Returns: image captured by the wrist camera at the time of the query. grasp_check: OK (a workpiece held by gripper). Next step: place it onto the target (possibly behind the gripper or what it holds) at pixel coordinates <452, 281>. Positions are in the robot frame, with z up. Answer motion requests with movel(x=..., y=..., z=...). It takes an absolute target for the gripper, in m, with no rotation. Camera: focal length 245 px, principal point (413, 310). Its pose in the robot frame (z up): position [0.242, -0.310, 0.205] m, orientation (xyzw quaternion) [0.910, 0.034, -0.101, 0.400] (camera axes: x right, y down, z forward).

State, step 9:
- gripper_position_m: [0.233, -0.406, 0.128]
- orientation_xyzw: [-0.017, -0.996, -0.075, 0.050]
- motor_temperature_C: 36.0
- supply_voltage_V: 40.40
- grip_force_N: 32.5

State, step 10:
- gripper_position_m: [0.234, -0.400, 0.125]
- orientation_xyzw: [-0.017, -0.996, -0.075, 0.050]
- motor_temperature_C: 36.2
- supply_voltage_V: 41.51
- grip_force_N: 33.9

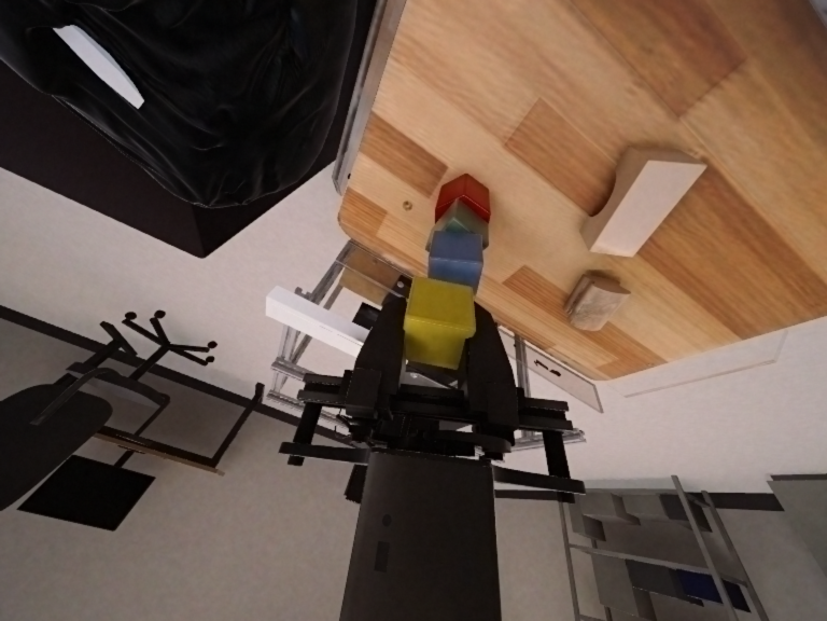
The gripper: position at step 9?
[0.233, -0.406, 0.128]

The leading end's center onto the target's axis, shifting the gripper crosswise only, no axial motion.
movel(x=0.240, y=-0.400, z=0.125)
